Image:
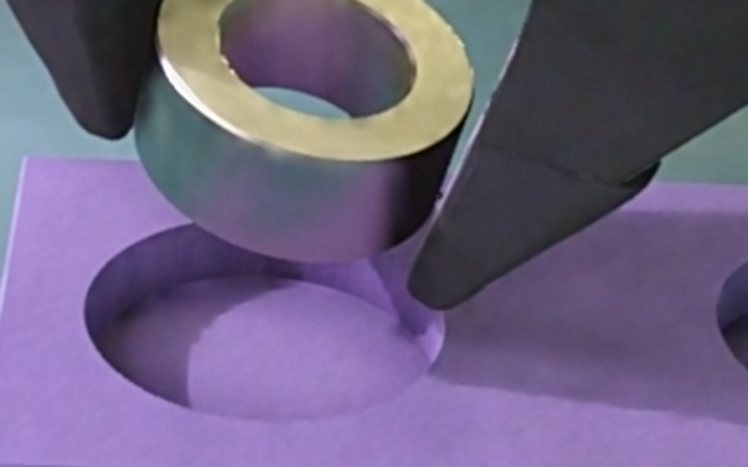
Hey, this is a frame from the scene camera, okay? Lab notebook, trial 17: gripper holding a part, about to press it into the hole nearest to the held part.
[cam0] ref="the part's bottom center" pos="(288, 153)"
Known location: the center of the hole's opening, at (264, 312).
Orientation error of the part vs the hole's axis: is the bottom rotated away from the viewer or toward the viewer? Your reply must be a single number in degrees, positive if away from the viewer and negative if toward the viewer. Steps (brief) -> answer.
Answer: If it were straight, the part would be seen about 61° from end-on
It's seen about 50° from end-on
Its top leans 61 - 50 = 11° toward the viewer, so its bottom points away from the viewer
=> 11
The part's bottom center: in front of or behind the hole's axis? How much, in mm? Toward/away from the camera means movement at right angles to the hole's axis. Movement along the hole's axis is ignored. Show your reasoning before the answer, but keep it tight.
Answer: Bottom at (288, 153), hole at (264, 312)
Gap along the axis ≈ 12.6 mm
Pushed straight in, it lands at (279, 285)
Its miss has a component of 27.5 px away from the viewer
Scale that way ≈ 6.68 px/mm
Offset = 27.5 / 6.68 = 4.1 mm
=> Behind, 4.1 mm
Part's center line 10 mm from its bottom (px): (316, 54)
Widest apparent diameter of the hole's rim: 361 px
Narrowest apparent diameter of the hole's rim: 203 px
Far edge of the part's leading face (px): (298, 56)
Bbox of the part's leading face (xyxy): [134, 51, 438, 264]
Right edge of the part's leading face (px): (438, 182)
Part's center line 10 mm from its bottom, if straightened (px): (295, 38)
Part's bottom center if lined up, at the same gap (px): (272, 178)
